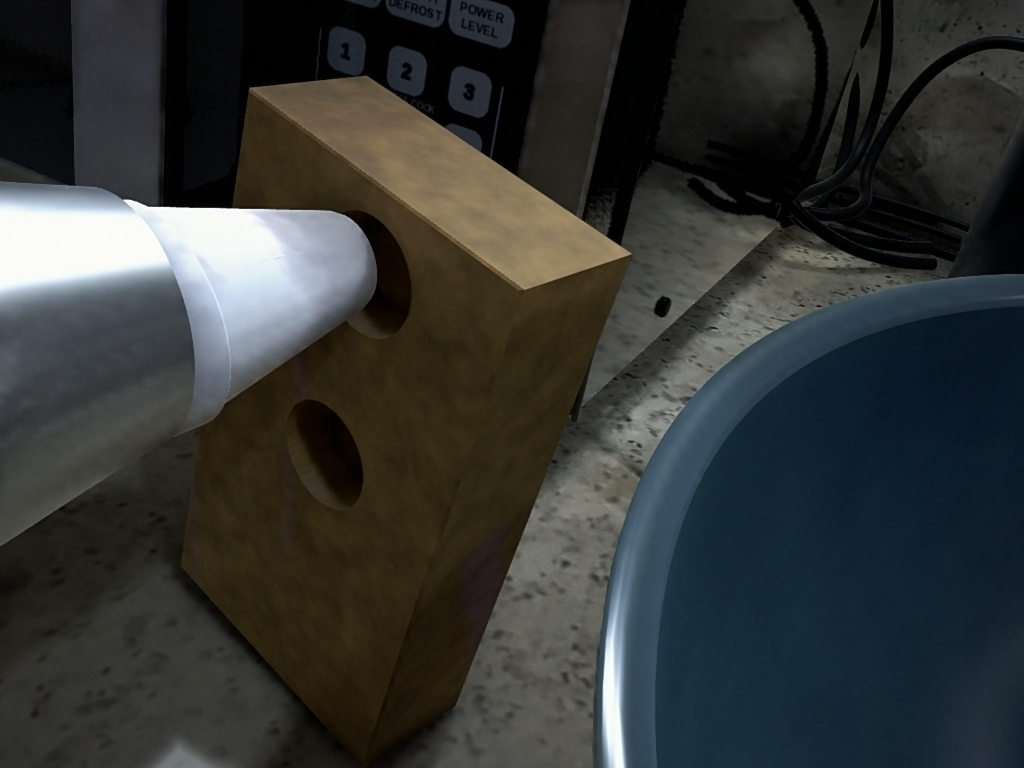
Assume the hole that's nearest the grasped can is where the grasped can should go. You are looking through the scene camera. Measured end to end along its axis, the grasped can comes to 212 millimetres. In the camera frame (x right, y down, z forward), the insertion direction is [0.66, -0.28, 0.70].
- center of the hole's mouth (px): (365, 275)
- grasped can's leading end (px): (351, 260)
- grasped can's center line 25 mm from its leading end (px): (231, 292)
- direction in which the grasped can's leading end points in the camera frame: [0.66, -0.28, 0.70]
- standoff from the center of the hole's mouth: 2.1 mm
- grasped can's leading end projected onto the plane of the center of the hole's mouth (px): (360, 258)
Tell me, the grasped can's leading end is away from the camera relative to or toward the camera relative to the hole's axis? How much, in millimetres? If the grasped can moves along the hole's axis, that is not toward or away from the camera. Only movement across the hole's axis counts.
0.0 mm
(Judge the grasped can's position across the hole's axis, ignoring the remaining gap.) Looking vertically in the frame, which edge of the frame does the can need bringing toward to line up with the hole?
The bottom edge
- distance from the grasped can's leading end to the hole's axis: 3.1 mm
